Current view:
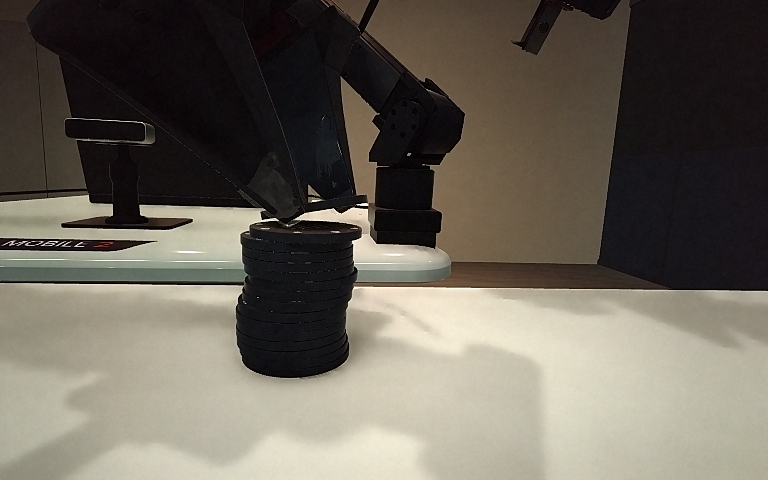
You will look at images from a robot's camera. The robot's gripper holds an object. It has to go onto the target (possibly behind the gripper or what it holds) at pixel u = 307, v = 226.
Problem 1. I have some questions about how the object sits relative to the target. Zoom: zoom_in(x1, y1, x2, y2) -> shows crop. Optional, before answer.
zoom_in(190, 100, 430, 340)
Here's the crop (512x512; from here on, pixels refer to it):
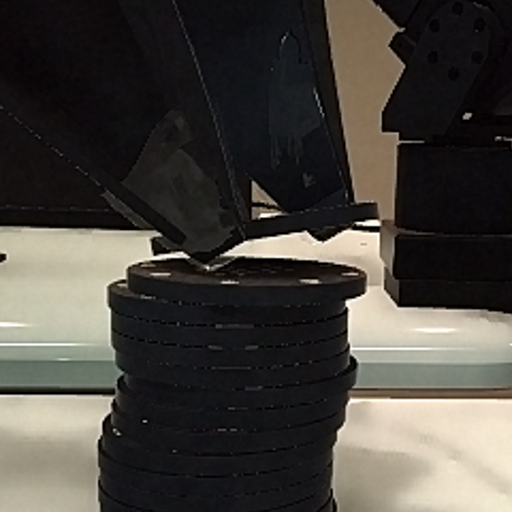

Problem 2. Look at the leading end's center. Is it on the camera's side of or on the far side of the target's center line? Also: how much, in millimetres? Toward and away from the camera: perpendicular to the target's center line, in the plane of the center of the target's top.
Unclear from this view: probably between 3.0 mm to the camera's side and 10.0 mm to the far side. I'd look again from closer, or from another side.

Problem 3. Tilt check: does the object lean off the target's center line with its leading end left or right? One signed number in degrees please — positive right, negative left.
11

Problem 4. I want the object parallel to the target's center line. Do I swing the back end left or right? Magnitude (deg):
11 degrees right

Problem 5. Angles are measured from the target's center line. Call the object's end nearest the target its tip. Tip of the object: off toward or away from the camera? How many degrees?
Toward, 5°
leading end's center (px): [268, 237]
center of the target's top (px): [249, 269]
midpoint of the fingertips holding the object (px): [276, 236]
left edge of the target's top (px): [126, 266]
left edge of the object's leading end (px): [153, 256]
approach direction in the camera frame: [-0.05, 0.99, 0.15]
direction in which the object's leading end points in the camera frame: [0.16, 0.98, 0.10]
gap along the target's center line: 4.9 mm
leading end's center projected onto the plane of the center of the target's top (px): [268, 265]
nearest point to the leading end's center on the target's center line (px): [250, 239]
